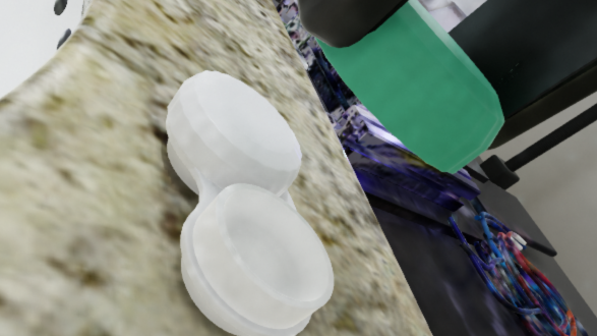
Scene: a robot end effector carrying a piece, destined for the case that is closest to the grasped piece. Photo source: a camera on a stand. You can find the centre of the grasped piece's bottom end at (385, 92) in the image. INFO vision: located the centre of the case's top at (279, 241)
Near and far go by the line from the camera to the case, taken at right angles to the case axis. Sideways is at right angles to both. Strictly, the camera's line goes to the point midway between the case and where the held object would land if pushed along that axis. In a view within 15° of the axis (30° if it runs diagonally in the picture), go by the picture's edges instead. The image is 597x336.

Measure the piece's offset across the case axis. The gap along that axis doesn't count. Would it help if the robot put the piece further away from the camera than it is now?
No

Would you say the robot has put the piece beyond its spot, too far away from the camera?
Yes

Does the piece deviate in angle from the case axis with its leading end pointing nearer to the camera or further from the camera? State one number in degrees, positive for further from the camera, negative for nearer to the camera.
0

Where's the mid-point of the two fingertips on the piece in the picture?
(390, 58)

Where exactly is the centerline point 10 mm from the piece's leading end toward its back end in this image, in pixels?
(442, 37)

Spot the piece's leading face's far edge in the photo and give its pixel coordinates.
(400, 82)

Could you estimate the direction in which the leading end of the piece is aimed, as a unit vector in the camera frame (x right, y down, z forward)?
[-0.60, 0.54, 0.59]

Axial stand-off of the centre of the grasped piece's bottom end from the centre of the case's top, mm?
28.0 mm

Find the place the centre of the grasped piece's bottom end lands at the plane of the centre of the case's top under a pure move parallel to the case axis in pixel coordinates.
(268, 207)
